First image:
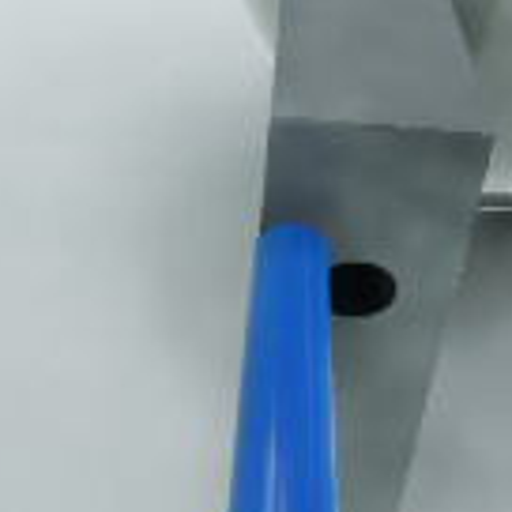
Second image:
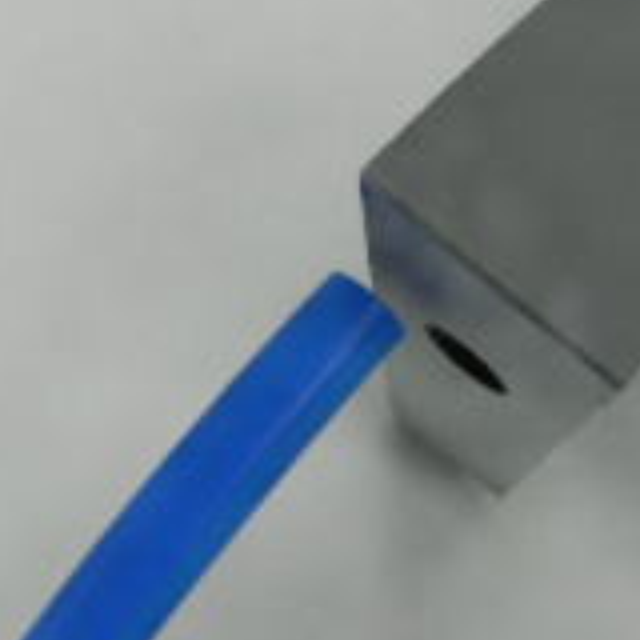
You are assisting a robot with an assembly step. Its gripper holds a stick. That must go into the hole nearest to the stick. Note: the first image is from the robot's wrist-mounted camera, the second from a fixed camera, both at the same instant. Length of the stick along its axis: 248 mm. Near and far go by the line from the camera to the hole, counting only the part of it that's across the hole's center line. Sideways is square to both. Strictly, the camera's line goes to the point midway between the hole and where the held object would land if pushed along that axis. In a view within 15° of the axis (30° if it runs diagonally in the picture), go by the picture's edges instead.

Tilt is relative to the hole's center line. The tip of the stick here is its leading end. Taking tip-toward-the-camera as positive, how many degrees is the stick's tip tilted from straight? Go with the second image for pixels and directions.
-3 degrees
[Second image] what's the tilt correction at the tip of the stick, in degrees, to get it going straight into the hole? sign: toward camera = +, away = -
+3°
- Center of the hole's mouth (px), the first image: (355, 290)
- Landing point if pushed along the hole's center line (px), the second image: (394, 274)
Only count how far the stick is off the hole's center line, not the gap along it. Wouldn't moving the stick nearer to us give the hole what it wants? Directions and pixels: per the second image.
No
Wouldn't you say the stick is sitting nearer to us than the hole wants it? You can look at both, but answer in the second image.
Yes
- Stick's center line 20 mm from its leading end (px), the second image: (203, 488)
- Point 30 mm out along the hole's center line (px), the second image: (253, 621)
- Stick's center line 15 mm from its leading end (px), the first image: (284, 356)
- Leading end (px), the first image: (289, 251)
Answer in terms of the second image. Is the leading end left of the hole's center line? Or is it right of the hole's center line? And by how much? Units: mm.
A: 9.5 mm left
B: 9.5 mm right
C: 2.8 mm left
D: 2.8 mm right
A
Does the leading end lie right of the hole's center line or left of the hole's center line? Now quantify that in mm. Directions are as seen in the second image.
9.5 mm left
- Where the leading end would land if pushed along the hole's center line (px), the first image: (290, 231)
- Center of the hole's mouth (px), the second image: (465, 360)
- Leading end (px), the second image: (368, 303)
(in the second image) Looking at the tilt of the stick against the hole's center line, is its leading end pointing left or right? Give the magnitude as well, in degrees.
1° right
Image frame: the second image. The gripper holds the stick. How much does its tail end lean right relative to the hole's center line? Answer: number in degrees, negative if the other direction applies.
-1
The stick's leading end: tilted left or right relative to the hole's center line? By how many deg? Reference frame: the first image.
0°
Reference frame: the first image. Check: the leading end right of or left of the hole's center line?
Left
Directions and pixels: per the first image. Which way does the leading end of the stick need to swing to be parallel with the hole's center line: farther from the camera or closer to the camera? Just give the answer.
Closer
